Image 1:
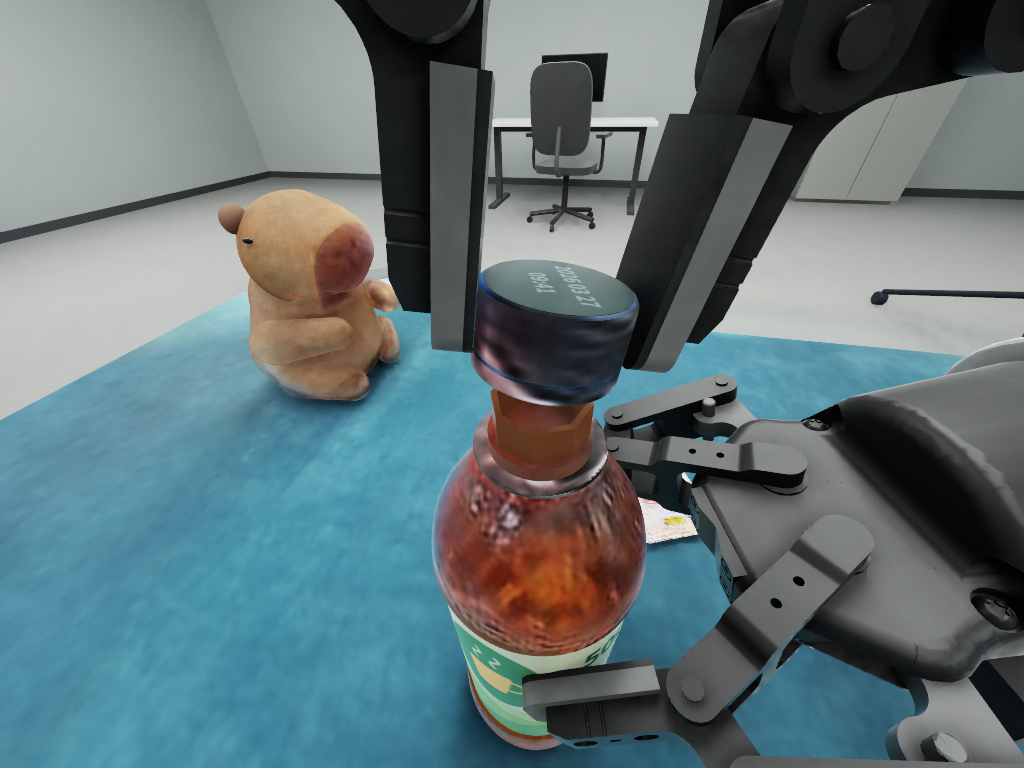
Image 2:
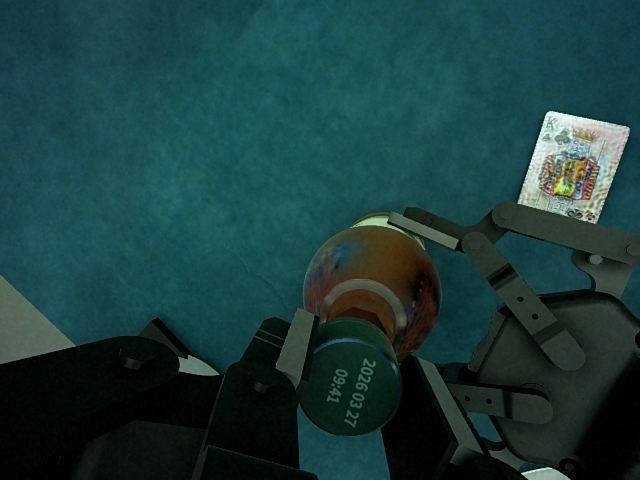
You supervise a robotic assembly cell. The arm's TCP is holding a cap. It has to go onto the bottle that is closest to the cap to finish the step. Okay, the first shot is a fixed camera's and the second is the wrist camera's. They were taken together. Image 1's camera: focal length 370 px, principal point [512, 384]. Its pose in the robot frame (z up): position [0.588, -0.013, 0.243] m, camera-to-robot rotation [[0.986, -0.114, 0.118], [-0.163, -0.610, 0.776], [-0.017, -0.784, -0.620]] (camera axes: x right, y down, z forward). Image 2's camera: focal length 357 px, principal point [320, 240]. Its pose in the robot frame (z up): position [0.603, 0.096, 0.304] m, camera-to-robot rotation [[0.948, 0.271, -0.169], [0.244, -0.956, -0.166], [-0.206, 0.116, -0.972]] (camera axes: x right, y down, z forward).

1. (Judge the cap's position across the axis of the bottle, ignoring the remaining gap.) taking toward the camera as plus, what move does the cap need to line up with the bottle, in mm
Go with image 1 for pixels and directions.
-3.8 mm
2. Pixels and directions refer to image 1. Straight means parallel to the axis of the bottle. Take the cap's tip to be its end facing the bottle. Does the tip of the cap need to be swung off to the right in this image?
Yes.
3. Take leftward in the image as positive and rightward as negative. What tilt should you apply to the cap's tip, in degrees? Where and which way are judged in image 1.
-7°
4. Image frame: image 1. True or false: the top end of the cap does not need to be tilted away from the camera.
True
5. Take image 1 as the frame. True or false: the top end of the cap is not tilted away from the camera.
False
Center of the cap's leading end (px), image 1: [543, 361]
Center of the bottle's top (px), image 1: [540, 396]
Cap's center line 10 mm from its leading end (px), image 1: [552, 313]
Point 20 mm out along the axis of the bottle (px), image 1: [543, 316]
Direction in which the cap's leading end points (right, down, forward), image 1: [-0.11, 0.81, 0.57]
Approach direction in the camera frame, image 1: [0.02, 0.78, 0.62]
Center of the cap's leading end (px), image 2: [347, 362]
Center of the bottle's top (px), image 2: [357, 336]
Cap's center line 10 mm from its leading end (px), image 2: [348, 378]
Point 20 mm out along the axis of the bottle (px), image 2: [349, 363]
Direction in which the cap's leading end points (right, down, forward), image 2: [0.07, -0.11, 0.99]
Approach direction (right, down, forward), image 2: [0.21, -0.12, 0.97]
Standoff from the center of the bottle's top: 12.4 mm
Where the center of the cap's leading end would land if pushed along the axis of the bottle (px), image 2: [352, 345]
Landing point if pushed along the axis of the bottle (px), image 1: [541, 408]
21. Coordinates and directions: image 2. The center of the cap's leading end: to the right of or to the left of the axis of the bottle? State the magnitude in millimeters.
0.6 mm left
